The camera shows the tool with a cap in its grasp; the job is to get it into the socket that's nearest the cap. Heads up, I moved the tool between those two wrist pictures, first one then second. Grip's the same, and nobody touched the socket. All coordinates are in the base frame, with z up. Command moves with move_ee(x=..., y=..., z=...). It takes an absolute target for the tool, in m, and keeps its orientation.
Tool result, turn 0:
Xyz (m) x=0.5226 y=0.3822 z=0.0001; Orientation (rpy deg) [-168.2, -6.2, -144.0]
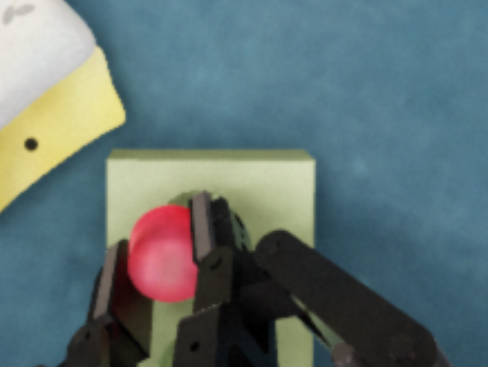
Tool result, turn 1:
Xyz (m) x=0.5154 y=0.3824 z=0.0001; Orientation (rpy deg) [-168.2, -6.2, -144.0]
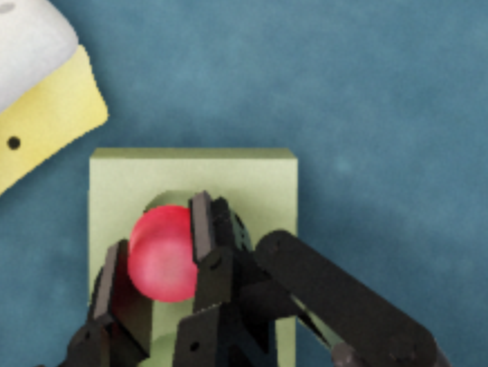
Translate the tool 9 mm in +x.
move_ee(x=0.5244, y=0.3824, z=0.0001)

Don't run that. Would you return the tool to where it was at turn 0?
move_ee(x=0.5226, y=0.3822, z=0.0001)

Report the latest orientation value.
[-168.2, -6.2, -144.0]
